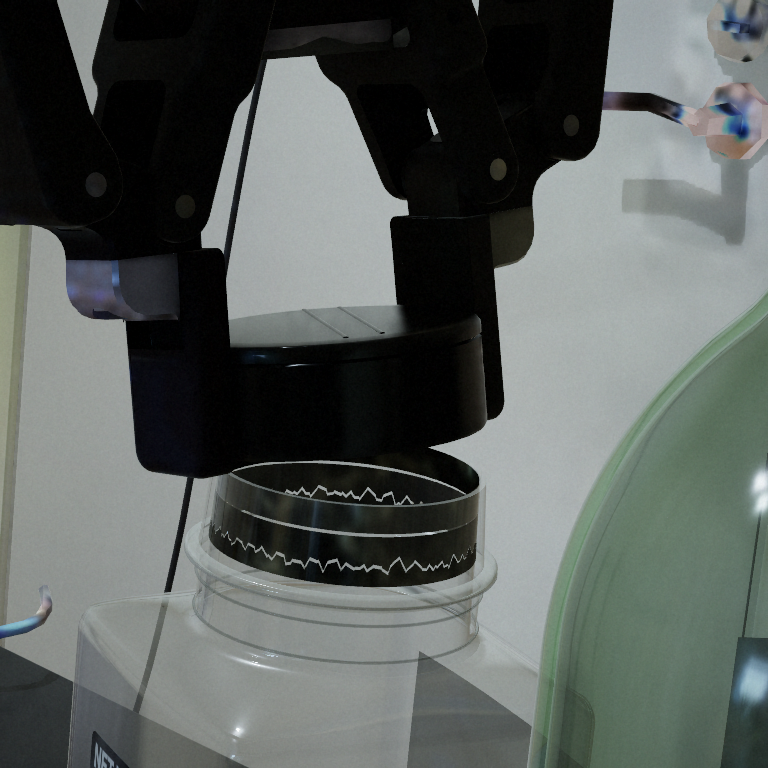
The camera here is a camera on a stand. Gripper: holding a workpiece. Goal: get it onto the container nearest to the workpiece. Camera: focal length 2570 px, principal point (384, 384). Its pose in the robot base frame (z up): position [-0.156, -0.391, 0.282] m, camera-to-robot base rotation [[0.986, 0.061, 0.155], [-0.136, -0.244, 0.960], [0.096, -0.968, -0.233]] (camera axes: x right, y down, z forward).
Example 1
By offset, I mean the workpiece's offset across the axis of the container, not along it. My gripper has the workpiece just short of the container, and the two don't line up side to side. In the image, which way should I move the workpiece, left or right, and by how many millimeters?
Right, 3.6 mm

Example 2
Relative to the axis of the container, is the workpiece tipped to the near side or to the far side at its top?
far side

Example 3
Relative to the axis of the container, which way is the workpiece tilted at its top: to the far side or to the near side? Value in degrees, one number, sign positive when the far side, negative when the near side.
5

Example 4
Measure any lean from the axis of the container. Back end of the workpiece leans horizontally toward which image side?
Left

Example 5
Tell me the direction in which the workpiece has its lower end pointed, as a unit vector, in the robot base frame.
[0.15, -0.11, -0.98]

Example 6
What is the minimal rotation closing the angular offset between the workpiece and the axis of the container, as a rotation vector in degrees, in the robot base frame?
[6, 9, 0]

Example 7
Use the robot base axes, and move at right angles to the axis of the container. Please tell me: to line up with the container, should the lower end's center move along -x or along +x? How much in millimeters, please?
+x, 3.3 mm

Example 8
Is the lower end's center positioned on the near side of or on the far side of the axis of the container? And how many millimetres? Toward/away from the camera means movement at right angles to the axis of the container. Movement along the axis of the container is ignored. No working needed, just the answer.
far side, 1.7 mm

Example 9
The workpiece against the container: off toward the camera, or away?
away

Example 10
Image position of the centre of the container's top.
(350, 466)

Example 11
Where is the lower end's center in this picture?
(332, 433)

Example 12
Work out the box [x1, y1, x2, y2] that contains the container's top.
[212, 429, 485, 507]

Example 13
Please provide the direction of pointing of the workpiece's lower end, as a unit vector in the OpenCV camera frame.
[0.07, 0.99, 0.15]

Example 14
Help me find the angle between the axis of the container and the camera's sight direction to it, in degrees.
75°

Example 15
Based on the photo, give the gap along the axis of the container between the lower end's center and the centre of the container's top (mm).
5.3 mm

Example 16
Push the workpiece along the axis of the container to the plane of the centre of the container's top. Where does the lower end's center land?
(329, 462)
